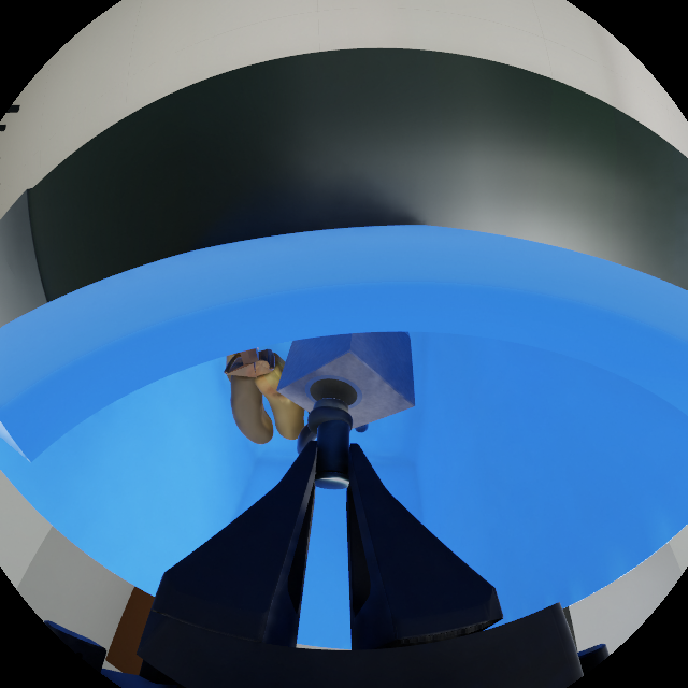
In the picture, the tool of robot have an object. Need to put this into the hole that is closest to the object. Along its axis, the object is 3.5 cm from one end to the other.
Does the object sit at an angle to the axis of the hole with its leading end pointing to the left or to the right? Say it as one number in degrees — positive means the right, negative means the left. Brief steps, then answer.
Leading end at (331, 405)
30 mm back along its center line: (327, 472)
If it were straight, that would be at (320, 471)
The difference has a component of 6.5 px to the right
At about 2.71 px/mm, that's 6.5 / 2.71 = 2.4 mm
Its rear end leans asin(2.4 / 30) = 5° that way, so its leading end points to the left
Answer: -5
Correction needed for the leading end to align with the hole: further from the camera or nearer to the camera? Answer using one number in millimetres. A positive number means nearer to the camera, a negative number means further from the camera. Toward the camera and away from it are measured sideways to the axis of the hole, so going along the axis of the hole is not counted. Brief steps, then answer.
Leading end at (331, 405), hole at (333, 394)
Gap along the axis ≈ 6.2 mm
Pushed straight in, it lands at (333, 393)
Its miss has a component of 0.3 px nearer to the camera
Scale that way ≈ 1.3 px/mm
Offset = 0.3 / 1.3 = 0.2 mm
Answer: -0.2
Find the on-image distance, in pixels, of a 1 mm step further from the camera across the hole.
1.3
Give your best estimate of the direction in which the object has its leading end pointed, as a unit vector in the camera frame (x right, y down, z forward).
[0.03, -0.71, 0.71]
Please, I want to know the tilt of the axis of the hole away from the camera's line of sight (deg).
55°
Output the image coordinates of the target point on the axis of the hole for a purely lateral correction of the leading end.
(331, 405)
